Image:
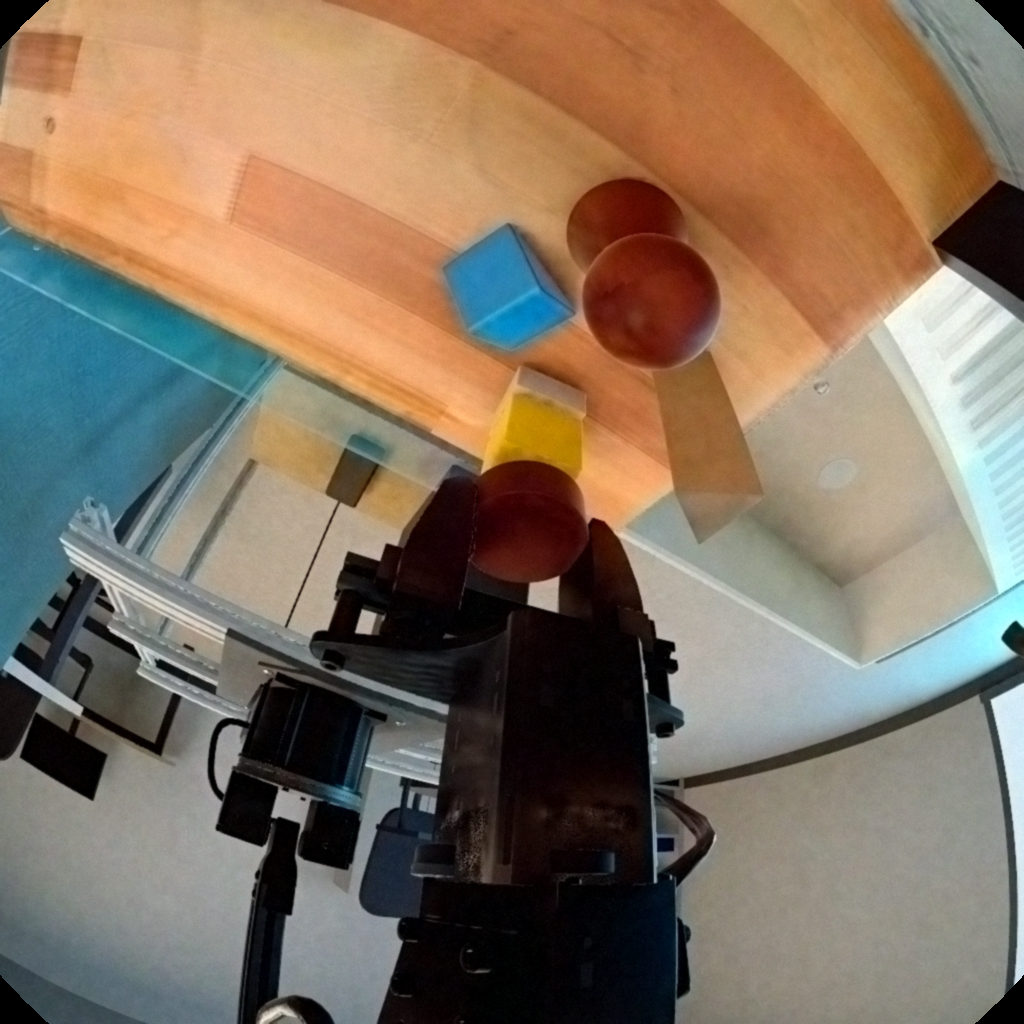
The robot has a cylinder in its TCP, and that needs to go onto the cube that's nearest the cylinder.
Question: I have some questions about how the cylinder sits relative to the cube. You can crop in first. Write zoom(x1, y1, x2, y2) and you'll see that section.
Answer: zoom(450, 410, 620, 580)
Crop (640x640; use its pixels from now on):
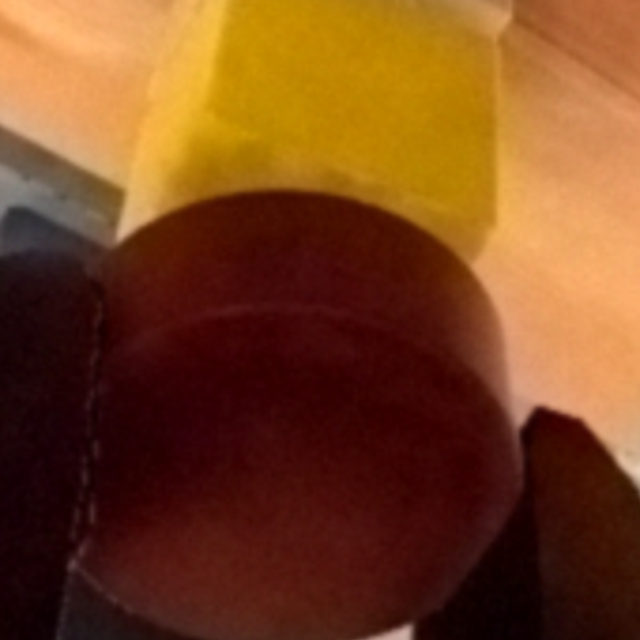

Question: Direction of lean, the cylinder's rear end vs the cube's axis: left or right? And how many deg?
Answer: right, 3 degrees

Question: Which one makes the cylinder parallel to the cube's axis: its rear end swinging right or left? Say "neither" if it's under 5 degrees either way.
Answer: neither

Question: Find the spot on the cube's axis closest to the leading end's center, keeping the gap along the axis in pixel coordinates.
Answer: [284, 334]

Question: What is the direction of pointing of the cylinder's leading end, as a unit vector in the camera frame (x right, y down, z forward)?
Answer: [0.04, -0.65, 0.76]

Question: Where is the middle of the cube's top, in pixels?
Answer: [291, 277]

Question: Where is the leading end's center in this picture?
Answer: [283, 369]

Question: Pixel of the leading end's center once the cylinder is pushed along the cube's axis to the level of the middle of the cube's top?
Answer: [290, 313]

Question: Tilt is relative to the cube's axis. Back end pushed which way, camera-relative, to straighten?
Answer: Away from the camera.

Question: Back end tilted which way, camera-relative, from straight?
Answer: Toward the camera.

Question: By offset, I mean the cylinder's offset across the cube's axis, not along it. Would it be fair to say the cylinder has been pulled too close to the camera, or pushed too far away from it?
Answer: pushed

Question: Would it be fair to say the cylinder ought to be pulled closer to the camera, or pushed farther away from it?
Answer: pulled

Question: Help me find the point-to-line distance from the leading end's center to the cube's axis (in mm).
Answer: 4.7 mm
